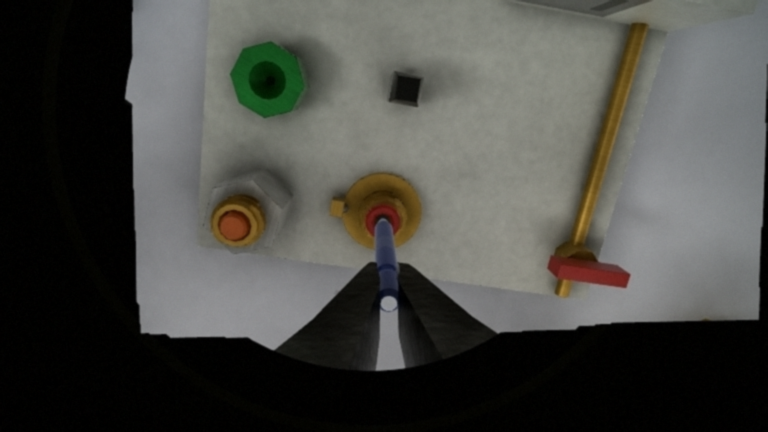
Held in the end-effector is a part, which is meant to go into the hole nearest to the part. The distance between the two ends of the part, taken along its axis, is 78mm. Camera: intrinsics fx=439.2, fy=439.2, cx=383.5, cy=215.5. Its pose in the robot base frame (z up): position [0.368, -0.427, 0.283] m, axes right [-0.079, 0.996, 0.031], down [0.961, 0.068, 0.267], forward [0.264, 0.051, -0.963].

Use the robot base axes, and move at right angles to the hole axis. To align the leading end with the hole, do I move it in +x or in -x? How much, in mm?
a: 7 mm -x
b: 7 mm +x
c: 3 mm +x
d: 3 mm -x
b

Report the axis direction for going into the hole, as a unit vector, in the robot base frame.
[0.00, 0.00, -1.00]

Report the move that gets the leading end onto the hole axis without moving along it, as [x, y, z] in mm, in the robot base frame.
[7.2, 1.2, 0.0]

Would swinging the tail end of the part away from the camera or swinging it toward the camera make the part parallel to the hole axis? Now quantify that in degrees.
toward, 1 deg

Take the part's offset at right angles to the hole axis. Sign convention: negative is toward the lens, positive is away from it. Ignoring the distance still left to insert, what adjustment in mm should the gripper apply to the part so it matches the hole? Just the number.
7

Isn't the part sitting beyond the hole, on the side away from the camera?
No

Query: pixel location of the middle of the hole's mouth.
(383, 222)

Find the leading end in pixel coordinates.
(383, 221)

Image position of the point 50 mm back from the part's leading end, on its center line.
(386, 265)

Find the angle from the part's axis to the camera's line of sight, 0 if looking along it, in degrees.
18 deg

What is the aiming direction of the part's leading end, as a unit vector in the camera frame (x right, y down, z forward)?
[-0.02, -0.29, 0.96]

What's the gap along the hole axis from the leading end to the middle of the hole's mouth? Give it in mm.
23 mm

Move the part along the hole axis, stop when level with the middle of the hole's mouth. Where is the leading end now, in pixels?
(381, 209)
